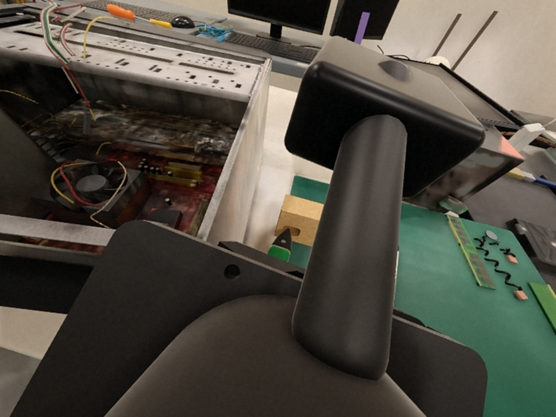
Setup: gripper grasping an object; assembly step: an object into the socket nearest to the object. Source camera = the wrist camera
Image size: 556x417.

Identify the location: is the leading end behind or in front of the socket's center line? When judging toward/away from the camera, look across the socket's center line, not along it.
in front

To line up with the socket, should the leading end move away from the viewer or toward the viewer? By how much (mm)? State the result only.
away, 7.9 mm

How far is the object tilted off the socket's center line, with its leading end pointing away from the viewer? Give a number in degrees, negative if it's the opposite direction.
1

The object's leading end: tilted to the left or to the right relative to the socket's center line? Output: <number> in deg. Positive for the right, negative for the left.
7

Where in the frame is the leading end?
[288, 229]

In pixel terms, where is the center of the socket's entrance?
[291, 231]

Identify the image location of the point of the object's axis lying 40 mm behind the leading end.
[279, 252]

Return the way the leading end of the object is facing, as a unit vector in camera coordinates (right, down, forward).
[0.27, -0.49, 0.83]

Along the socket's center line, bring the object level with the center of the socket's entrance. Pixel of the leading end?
[289, 225]
